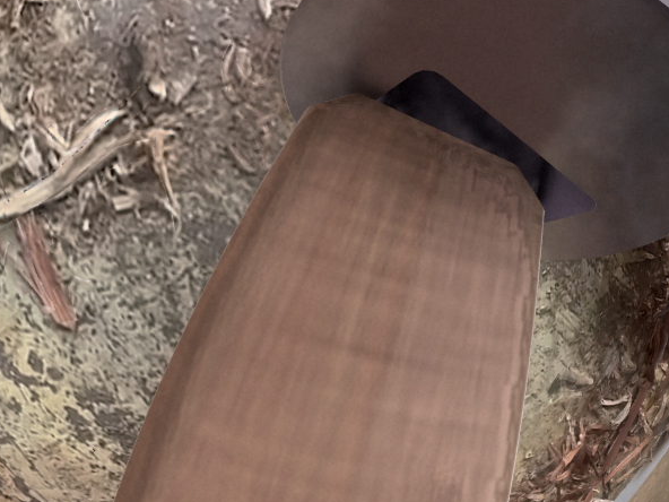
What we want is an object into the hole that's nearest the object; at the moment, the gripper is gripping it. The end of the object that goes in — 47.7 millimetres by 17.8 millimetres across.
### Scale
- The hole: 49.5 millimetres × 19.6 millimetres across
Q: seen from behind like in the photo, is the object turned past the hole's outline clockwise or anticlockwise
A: anticlockwise
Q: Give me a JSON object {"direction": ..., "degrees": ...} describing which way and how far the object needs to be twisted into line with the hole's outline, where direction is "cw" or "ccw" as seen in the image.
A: {"direction": "cw", "degrees": 18}
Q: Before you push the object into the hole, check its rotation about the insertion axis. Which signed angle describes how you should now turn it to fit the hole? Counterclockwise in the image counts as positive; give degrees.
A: -18°
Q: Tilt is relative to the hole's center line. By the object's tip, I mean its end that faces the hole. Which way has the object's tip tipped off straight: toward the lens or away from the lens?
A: Away from the lens, by 8°.
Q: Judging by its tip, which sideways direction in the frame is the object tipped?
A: Left
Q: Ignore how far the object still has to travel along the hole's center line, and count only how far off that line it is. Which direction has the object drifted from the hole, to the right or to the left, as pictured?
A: It has drifted to the left.
